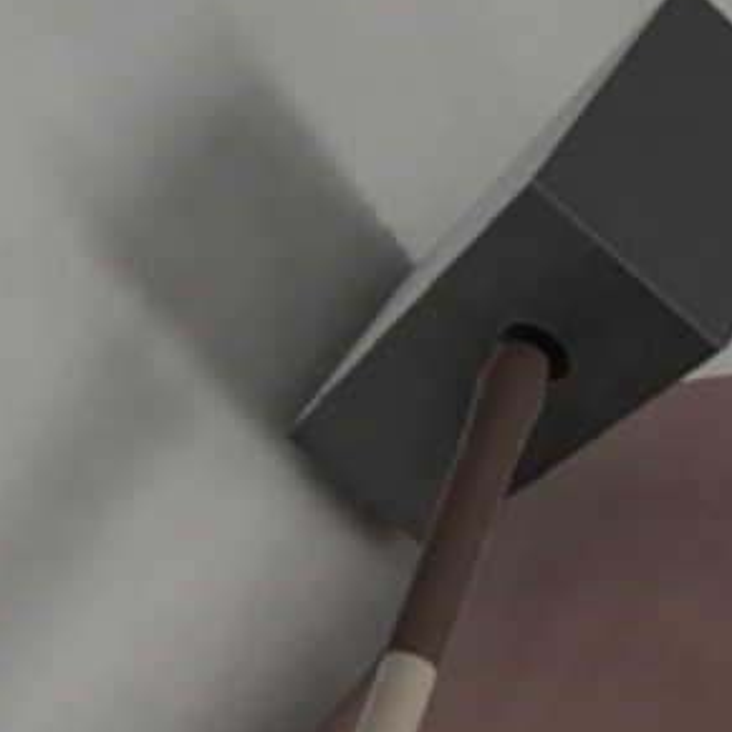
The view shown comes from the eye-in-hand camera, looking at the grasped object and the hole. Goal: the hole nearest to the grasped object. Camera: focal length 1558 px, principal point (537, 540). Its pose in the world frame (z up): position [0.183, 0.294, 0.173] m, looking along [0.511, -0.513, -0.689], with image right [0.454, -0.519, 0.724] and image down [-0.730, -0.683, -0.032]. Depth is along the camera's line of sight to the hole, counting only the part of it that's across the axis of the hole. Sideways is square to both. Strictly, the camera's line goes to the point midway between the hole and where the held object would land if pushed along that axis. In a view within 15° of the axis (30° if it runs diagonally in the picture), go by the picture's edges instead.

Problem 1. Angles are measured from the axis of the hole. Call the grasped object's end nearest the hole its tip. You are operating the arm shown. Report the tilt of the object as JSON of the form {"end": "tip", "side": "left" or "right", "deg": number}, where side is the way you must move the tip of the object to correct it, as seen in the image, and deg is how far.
{"end": "tip", "side": "right", "deg": 11.2}
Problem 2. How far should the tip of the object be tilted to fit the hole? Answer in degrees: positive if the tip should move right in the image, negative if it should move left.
+11.2°
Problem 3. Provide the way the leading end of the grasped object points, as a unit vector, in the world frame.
[0.98, 0.14, -0.15]
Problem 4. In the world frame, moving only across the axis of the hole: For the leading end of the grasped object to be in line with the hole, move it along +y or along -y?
-y
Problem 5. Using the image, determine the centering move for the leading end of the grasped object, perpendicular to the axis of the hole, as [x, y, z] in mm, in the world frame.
[0.0, -2.4, -2.1]
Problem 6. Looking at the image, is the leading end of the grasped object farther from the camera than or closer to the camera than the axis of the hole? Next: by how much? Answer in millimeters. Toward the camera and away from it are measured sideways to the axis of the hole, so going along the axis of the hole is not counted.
closer, 3.1 mm
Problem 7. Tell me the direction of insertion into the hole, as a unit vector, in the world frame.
[1.00, 0.00, 0.00]
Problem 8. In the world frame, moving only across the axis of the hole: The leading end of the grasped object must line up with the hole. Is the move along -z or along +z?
-z
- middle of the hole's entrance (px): (535, 352)
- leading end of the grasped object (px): (522, 359)
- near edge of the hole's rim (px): (549, 332)
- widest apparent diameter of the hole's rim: 79 px
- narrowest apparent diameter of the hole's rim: 47 px
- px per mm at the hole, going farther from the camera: 4.6
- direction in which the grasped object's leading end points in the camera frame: [0.27, -0.80, 0.53]
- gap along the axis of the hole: 4.3 mm
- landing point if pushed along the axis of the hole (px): (538, 336)
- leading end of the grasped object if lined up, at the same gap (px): (520, 375)
